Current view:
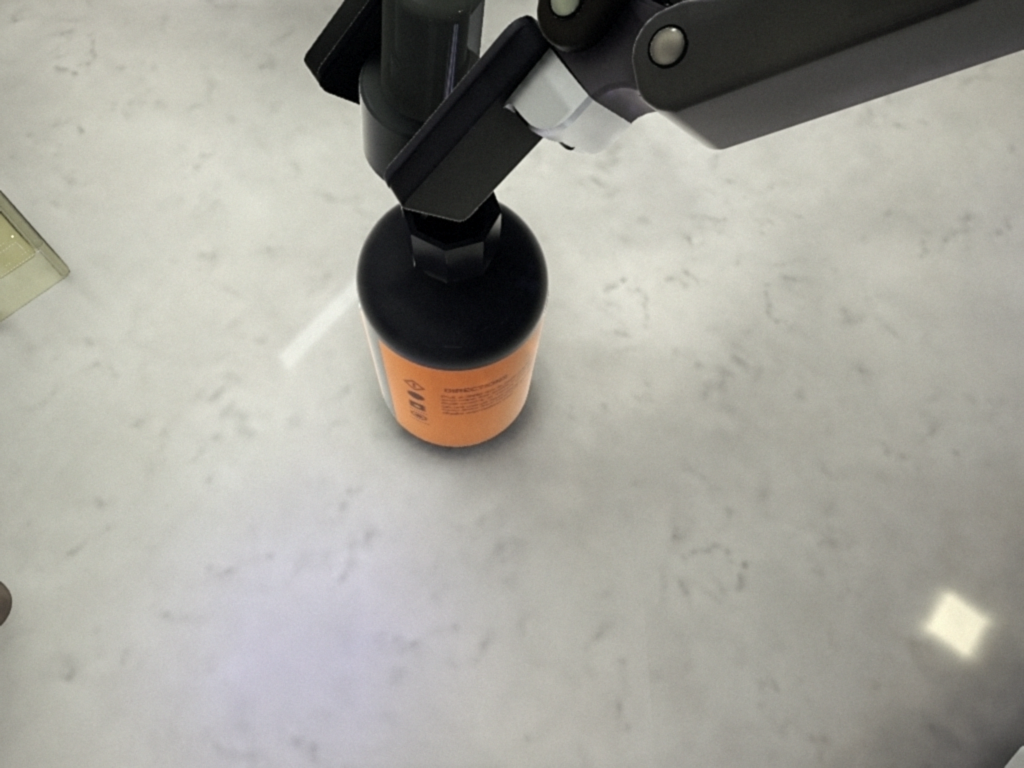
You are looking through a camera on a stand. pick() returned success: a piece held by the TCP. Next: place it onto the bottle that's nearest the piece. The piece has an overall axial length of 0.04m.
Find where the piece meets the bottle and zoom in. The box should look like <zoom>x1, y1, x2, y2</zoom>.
<zoom>230, 0, 570, 340</zoom>
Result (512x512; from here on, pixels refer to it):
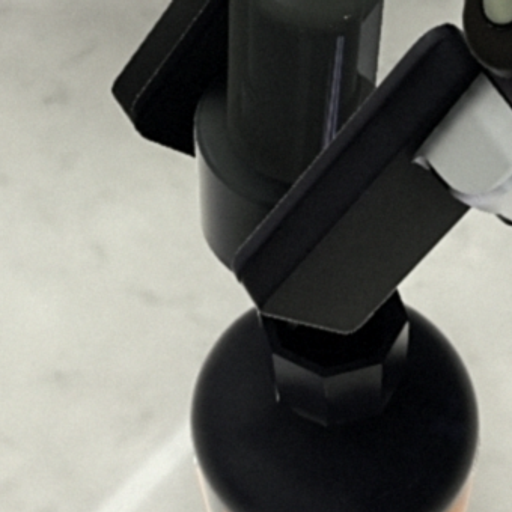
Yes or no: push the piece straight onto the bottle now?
No. Swing the piece's top 5 deg left, pivoting on its leading end. Move the piece 4 mm right and 12 mm toward the camera. Then slide it straight on.
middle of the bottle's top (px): (332, 310)
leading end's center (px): (294, 219)
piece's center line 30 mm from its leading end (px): (304, 44)
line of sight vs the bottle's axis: 34 deg
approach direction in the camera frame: [-0.05, 0.35, 0.93]
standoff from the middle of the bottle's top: 5 mm
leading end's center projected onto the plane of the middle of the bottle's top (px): (296, 240)
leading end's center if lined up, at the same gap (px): (332, 291)
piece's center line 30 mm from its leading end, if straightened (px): (280, 50)
